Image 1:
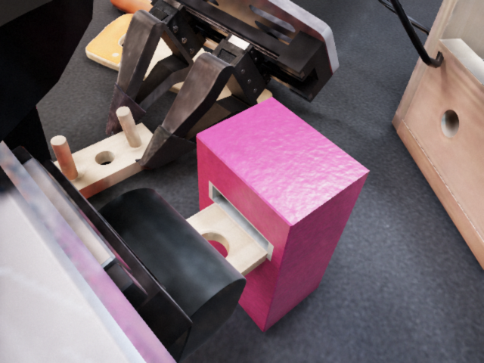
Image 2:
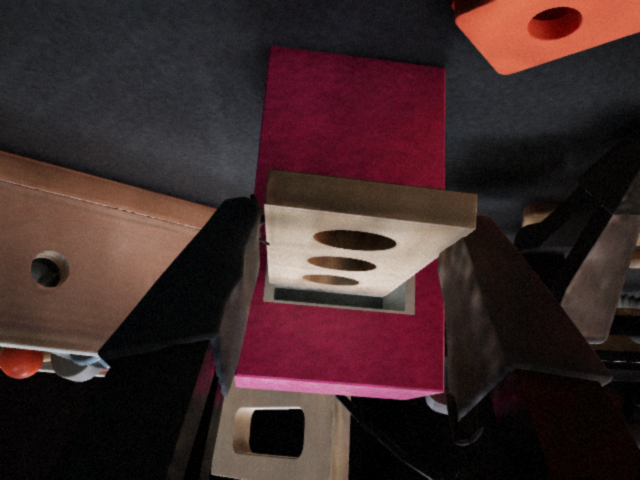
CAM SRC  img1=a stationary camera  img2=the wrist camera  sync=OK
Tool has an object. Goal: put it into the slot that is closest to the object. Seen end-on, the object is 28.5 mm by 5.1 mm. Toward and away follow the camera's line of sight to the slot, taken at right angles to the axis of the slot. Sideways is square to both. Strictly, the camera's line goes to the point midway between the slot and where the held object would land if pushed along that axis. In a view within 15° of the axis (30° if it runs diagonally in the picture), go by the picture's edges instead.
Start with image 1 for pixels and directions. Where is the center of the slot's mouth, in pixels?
[238, 219]
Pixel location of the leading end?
[240, 230]
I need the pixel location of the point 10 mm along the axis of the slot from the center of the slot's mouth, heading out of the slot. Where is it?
[217, 233]
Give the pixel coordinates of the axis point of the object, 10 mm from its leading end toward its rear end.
[219, 243]
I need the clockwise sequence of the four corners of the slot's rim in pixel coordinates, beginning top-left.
[212, 185], [268, 242], [266, 255], [212, 199]
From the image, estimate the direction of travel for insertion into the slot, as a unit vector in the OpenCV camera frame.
[0.77, -0.46, 0.44]
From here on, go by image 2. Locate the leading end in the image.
[328, 279]
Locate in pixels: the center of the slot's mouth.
[340, 287]
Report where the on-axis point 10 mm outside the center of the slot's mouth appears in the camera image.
[347, 277]
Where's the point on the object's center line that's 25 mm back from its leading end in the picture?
[338, 260]
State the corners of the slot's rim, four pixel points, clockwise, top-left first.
[276, 263], [405, 275], [405, 311], [273, 299]
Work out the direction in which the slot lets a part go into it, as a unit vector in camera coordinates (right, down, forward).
[-0.12, 0.30, 0.95]
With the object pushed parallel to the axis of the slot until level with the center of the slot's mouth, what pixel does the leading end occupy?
[327, 281]
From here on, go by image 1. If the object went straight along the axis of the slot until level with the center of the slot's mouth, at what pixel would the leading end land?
[244, 227]
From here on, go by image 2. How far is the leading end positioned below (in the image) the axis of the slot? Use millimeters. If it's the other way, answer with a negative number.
-1.5
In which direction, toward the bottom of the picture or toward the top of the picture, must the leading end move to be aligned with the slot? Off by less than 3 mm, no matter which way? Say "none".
none
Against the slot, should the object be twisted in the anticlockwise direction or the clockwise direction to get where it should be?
anticlockwise
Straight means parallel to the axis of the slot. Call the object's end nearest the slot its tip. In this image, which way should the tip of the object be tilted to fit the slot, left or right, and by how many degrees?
Left, 3 degrees
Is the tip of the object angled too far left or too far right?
Too far right
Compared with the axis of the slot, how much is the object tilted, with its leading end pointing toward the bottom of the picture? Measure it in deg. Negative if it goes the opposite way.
-5
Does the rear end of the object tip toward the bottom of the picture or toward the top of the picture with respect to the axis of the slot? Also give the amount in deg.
5° down
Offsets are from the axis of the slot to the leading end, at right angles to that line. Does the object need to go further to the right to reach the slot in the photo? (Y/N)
Y
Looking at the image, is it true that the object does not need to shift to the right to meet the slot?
No
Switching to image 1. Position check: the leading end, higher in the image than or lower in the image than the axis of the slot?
lower
